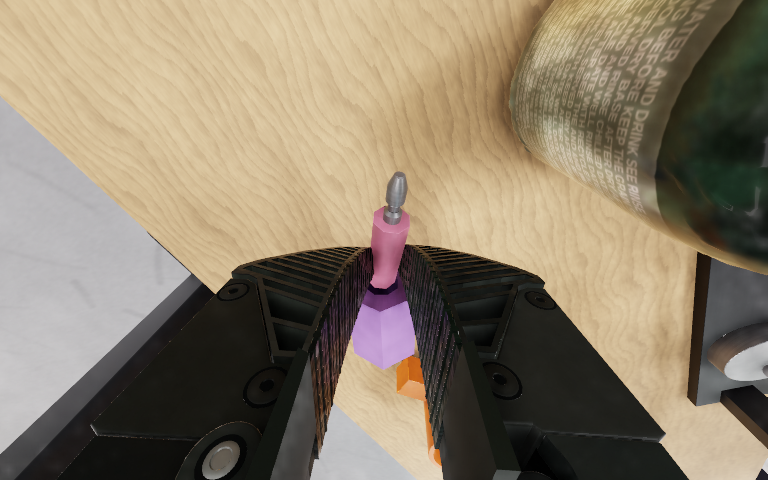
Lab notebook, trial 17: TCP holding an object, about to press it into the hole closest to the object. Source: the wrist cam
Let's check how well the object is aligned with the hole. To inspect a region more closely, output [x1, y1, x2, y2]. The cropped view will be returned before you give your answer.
[280, 140, 460, 320]
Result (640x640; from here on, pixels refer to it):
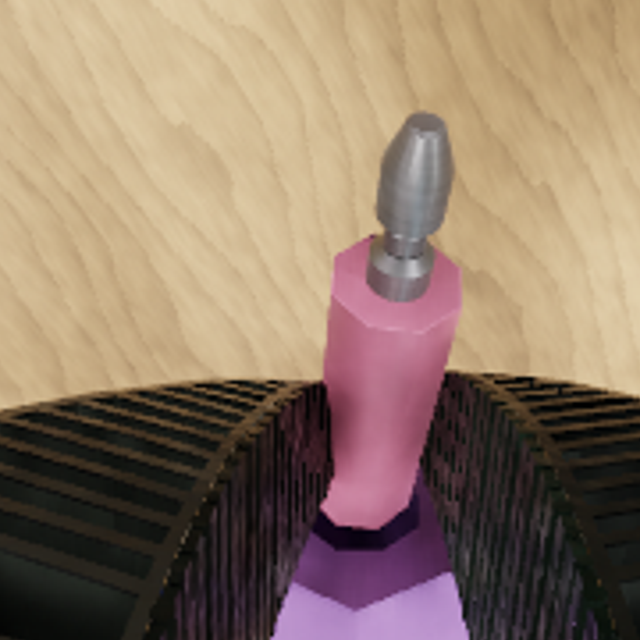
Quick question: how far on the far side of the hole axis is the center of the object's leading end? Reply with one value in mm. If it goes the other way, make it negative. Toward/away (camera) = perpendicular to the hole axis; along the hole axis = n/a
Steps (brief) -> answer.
Leading end at (360, 484), hole at (362, 511)
Gap along the axis ≈ 4.0 mm
Pushed straight in, it lands at (361, 509)
Its miss has a component of 1.7 px away from the camera
Scale that way ≈ 5.22 px/mm
Offset = 1.7 / 5.22 = 0.3 mm
Answer: 0.3
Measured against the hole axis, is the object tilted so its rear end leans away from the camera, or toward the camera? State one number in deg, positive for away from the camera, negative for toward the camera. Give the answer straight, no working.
-22
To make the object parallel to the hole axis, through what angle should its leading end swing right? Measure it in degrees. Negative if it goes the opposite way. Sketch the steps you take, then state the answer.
Leading end at (360, 484)
50 mm back along its center line: (415, 181)
If it were straight, that would be at (340, 77)
The difference has a component of 64.5 px right
At about 11.26 px/mm, that's 64.5 / 11.26 = 5.7 mm
Its rear end leans asin(5.7 / 50) = 7° that way, so its leading end points left
Answer: 7
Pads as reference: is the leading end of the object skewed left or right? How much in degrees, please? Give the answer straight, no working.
3° left
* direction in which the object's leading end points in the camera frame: [-0.10, 0.60, 0.79]
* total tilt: 23°
